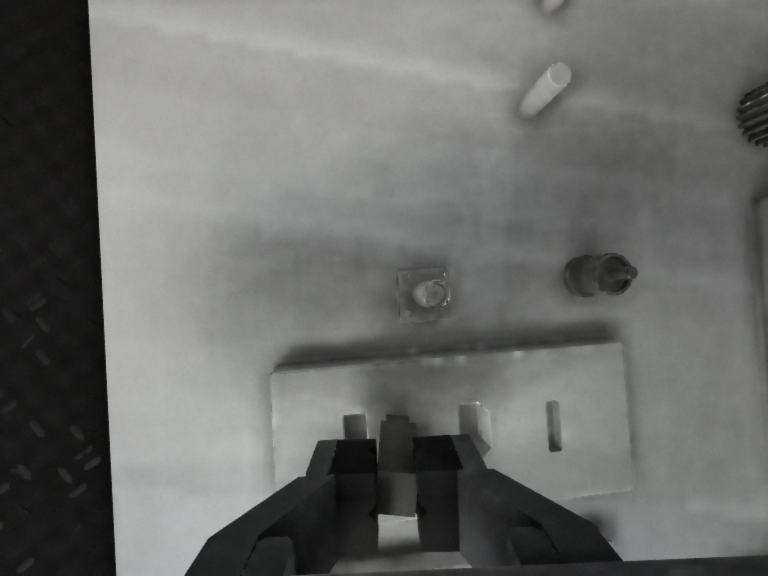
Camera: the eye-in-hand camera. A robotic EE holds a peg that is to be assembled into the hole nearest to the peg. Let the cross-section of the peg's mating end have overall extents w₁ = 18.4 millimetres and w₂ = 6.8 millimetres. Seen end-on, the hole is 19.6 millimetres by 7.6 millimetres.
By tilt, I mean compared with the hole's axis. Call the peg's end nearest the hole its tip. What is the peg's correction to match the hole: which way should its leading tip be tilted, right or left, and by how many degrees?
Left, 7 degrees
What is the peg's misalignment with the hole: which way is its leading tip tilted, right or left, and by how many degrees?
Right, 7 degrees
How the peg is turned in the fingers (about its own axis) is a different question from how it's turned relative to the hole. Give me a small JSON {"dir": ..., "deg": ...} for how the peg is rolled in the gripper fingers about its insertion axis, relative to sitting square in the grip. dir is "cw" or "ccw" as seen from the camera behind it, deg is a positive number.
{"dir": "cw", "deg": 7}
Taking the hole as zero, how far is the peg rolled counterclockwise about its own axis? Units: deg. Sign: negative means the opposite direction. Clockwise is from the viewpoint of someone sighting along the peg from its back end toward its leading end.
-8
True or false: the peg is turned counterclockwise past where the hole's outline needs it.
False
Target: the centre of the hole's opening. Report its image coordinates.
[356, 446]
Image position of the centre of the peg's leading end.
[395, 445]
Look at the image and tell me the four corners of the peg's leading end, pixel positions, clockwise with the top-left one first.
[386, 414], [408, 416], [404, 477], [381, 475]
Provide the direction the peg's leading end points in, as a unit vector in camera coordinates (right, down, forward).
[0.02, 0.04, 1.00]
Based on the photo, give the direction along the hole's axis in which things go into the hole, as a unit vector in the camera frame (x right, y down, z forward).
[-0.11, 0.02, 0.99]
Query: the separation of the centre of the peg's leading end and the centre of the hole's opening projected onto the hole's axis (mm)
1.9 mm
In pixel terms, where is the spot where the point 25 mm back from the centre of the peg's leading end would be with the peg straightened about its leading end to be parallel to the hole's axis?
[410, 493]
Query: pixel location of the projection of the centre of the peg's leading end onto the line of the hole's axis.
[356, 449]
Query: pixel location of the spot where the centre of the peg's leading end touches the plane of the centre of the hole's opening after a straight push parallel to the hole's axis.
[394, 442]
